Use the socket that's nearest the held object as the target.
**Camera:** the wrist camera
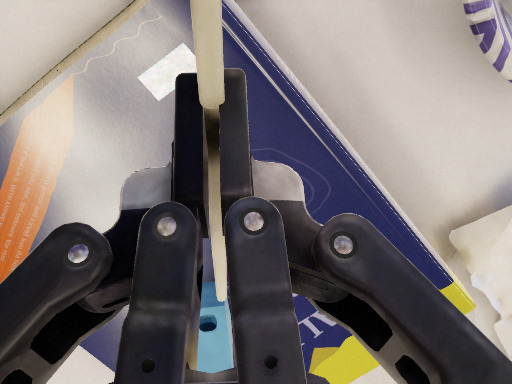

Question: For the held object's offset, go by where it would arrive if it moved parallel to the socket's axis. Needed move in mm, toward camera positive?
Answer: 6.1 mm
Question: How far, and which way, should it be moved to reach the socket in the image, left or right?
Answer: 6.6 mm left
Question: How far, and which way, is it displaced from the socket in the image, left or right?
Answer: 6.6 mm right
